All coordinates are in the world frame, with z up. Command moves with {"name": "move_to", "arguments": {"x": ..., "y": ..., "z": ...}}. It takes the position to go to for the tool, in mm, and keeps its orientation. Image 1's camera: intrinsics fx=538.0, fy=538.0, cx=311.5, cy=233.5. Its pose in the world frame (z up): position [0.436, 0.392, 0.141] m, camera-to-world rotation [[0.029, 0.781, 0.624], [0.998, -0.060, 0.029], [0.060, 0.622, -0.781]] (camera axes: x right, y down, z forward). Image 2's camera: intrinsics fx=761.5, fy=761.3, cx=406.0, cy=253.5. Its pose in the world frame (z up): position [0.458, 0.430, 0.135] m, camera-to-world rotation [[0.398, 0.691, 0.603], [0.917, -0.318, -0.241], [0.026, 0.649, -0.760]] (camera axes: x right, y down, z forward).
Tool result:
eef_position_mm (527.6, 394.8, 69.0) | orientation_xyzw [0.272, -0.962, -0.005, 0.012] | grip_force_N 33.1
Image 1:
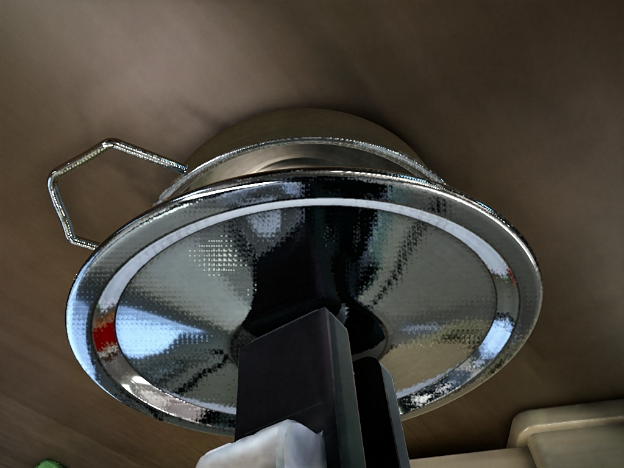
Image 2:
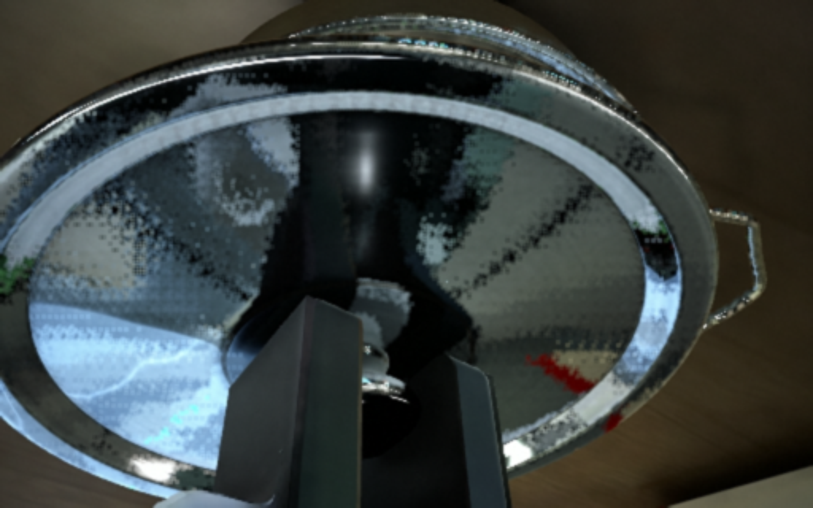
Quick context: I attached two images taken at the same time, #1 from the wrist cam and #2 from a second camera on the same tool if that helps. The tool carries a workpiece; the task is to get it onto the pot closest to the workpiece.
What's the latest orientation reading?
[0.272, -0.962, -0.005, 0.012]
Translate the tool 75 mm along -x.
{"name": "move_to", "arguments": {"x": 452.6, "y": 394.8, "z": 69.0}}
